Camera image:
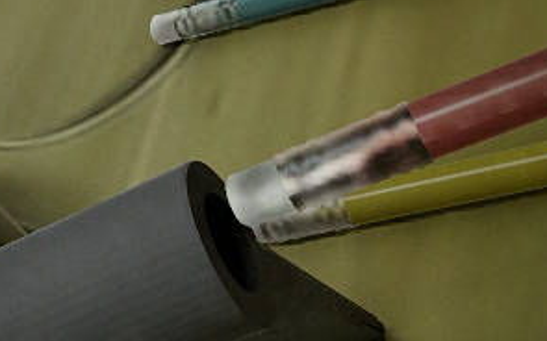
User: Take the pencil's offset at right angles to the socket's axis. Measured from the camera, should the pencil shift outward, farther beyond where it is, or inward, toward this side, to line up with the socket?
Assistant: Outward
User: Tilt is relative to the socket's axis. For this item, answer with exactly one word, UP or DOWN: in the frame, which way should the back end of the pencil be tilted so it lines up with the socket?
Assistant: UP
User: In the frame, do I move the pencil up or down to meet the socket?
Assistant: down
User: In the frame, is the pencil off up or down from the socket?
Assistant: up
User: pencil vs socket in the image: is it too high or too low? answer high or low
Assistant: high
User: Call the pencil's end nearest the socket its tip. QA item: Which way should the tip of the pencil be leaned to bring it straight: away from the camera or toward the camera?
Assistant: The tip should be leaned 3° away from the camera.
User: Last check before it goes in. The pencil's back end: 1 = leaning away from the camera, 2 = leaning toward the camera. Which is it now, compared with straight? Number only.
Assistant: 1
